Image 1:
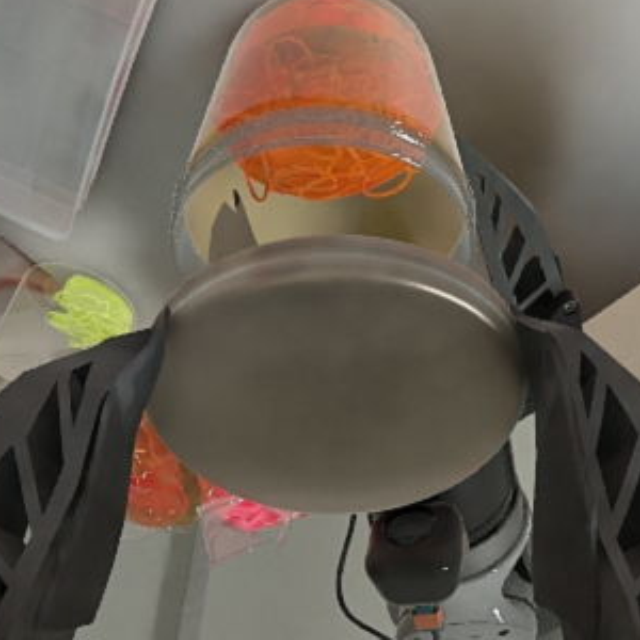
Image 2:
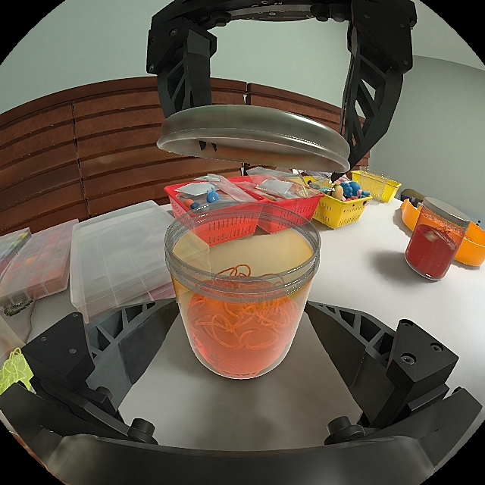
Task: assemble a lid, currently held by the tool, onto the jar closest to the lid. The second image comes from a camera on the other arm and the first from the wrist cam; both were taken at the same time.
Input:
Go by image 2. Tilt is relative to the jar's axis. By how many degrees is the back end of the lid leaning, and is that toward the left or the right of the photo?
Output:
5°, toward the right.

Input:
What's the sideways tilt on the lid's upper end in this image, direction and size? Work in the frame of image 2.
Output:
Right, 5°

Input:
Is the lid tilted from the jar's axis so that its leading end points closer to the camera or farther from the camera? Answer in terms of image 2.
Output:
closer

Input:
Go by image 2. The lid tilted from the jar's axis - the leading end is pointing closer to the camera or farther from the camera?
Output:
closer

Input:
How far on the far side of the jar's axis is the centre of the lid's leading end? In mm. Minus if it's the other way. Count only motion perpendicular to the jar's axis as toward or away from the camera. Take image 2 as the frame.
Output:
-2.2

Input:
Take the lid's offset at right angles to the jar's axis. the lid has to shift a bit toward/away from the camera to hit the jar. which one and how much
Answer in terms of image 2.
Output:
away, 2.2 mm
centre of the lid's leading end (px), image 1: [333, 391]
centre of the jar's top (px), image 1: [321, 264]
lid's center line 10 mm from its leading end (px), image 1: [332, 425]
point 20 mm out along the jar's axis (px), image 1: [318, 328]
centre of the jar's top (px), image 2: [243, 227]
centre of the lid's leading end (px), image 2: [253, 157]
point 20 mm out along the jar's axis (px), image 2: [244, 190]
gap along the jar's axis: 36.4 mm
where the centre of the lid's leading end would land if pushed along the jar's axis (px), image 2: [250, 229]
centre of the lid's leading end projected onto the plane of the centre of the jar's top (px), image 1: [337, 267]
